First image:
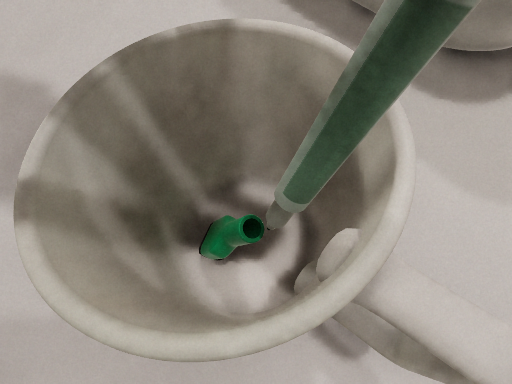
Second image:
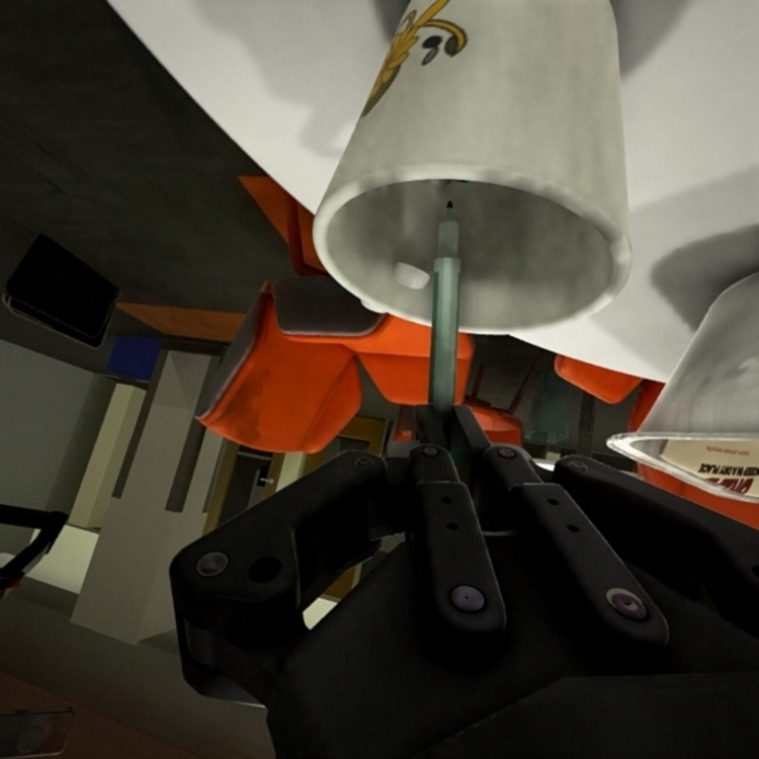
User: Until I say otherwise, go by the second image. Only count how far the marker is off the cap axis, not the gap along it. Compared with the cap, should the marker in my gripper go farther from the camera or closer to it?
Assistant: It should go closer to the camera.
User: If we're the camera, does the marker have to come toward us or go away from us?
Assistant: toward us
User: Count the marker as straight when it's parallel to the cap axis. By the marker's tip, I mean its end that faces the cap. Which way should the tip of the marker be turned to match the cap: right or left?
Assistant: Right
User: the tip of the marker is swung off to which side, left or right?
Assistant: left
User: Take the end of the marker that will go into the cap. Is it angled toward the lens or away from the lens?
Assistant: Away from the lens
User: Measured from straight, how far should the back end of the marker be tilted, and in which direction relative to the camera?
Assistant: 14°, away from the camera
